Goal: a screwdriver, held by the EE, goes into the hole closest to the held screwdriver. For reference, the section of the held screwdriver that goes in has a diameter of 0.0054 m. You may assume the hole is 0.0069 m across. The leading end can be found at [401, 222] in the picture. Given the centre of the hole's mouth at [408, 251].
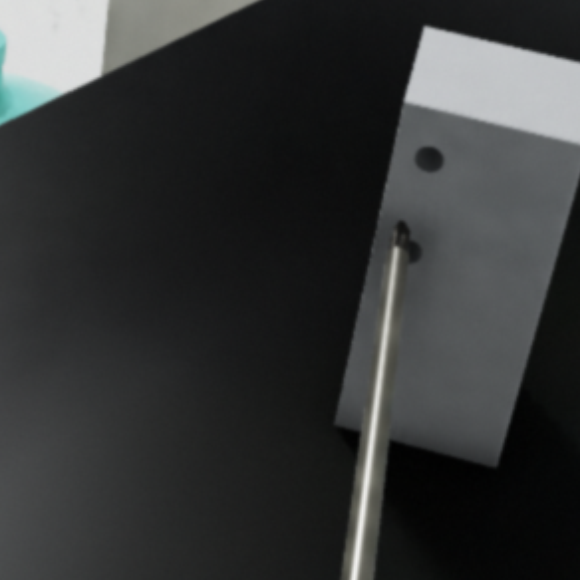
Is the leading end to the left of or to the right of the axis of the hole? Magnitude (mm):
Left, 3.0 mm

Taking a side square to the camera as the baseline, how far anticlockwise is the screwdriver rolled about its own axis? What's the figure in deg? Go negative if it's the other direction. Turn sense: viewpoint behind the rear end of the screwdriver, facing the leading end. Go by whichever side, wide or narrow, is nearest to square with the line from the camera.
-10

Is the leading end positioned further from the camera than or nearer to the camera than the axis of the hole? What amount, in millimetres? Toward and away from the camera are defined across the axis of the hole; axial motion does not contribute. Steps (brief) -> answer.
Leading end at [401, 222], hole at [408, 251]
Gap along the axis ≈ 1.0 mm
Pushed straight in, it lands at [402, 219]
Its miss has a component of 29.4 px nearer to the camera
Scale that way ≈ 3.46 px/mm
Offset = 29.4 / 3.46 = 8.5 mm
Final answer: Nearer, 8.5 mm

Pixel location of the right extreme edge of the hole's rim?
[422, 255]

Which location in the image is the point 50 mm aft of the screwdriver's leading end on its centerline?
[382, 371]

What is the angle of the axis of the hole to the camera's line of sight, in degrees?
38°

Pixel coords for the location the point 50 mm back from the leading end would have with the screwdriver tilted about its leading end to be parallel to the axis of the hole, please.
[366, 369]
